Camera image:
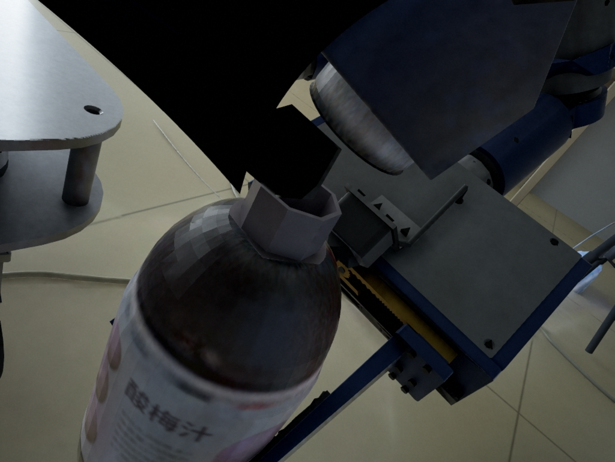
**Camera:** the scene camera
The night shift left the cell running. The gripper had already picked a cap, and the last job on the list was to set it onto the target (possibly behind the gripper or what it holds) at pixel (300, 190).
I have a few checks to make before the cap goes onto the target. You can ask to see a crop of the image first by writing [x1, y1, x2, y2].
[170, 30, 470, 330]
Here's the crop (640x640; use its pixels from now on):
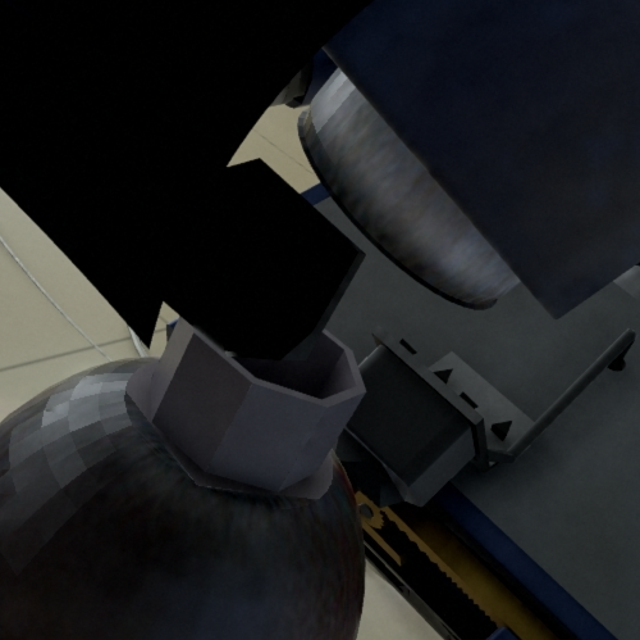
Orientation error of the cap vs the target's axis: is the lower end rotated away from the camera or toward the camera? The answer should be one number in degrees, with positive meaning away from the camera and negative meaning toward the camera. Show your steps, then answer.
If it were straight, the cap would be seen about 75° from end-on
It's seen about 72° from end-on
Its back end leans 75 - 72 = 3° toward the camera, so its lower end points away from the camera
Answer: 3
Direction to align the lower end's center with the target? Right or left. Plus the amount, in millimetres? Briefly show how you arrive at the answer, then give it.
Lower end at (403, 206), target at (279, 341)
Gap along the axis ≈ 23.9 mm
Pushed straight on, it lands at (312, 363)
Its miss has a component of 39.9 px right
Scale that way ≈ 7.55 px/mm
Offset = 39.9 / 7.55 = 5.3 mm
Answer: Left, 5.3 mm
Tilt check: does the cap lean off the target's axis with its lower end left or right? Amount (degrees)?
Left, 14°
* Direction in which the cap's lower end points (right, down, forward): [-0.62, 0.58, 0.54]
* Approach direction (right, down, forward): [-0.44, 0.74, 0.51]
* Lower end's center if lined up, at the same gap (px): (365, 182)
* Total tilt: 14°
